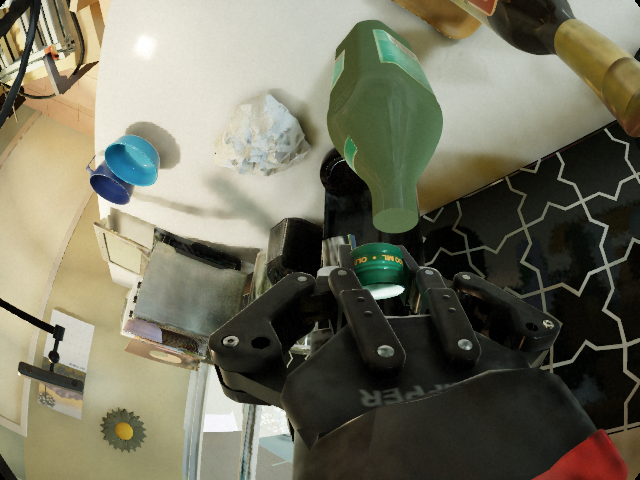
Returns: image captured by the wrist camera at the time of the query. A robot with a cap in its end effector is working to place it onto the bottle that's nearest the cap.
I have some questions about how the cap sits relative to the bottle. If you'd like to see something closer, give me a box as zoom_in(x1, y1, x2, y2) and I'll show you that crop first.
zoom_in(310, 170, 460, 320)
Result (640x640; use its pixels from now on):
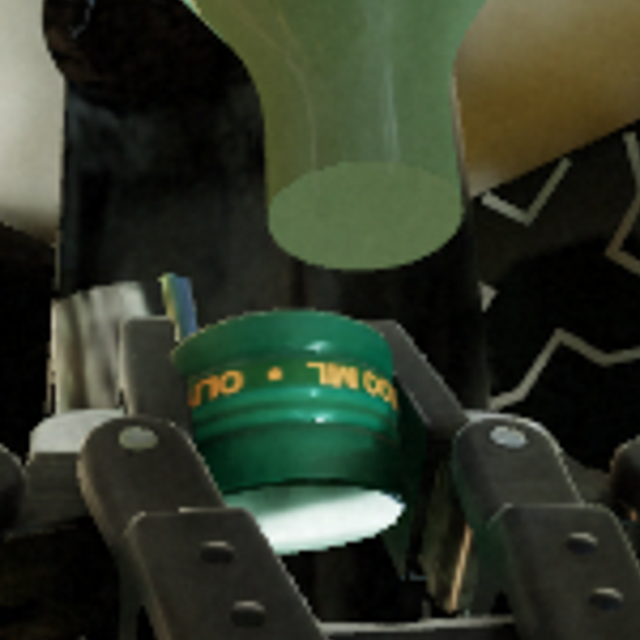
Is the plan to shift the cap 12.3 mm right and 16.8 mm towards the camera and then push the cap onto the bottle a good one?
Not yet. Tilt the cap's rear end 4° left, pivoting on its leading end. Then make that move, and guide it straight on.
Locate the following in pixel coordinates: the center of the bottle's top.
[365, 219]
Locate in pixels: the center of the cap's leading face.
[277, 358]
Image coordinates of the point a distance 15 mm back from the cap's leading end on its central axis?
[285, 462]
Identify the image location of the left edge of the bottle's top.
[266, 223]
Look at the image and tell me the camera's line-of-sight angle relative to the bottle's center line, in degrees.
57
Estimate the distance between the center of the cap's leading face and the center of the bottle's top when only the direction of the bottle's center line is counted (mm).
10.9
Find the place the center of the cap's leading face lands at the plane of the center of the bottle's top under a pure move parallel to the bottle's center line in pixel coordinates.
[276, 288]
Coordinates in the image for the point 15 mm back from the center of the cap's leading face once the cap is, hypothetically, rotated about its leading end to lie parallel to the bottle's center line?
[277, 461]
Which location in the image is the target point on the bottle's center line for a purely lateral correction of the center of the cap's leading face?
[370, 294]
